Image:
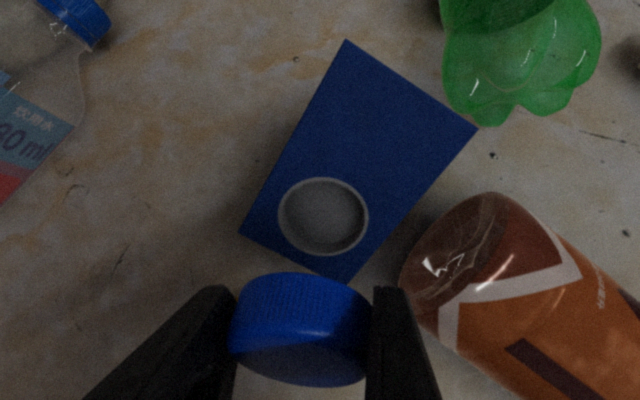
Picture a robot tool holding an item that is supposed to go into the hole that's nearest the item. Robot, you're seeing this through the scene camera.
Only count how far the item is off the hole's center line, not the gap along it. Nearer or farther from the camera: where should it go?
farther
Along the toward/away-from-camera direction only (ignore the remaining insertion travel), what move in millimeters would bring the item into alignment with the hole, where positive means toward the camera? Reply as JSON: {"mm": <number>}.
{"mm": -4}
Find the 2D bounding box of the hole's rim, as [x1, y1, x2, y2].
[281, 180, 364, 253]
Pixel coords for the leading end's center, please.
[306, 310]
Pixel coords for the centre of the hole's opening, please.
[322, 219]
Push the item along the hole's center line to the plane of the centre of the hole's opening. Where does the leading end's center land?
[321, 208]
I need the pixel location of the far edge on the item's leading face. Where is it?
[303, 338]
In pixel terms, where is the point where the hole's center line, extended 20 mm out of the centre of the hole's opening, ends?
[318, 251]
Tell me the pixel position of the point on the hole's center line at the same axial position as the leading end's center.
[309, 325]
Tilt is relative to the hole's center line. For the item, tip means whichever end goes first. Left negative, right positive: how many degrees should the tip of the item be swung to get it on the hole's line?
-2°
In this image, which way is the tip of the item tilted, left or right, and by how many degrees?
Right, 2 degrees
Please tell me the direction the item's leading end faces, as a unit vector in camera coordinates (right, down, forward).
[0.14, -0.68, 0.72]
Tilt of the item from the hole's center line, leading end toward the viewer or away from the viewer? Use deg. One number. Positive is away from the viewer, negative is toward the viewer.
-17
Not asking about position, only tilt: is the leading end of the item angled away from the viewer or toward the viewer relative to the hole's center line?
Toward
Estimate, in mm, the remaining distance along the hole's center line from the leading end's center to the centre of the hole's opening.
48 mm
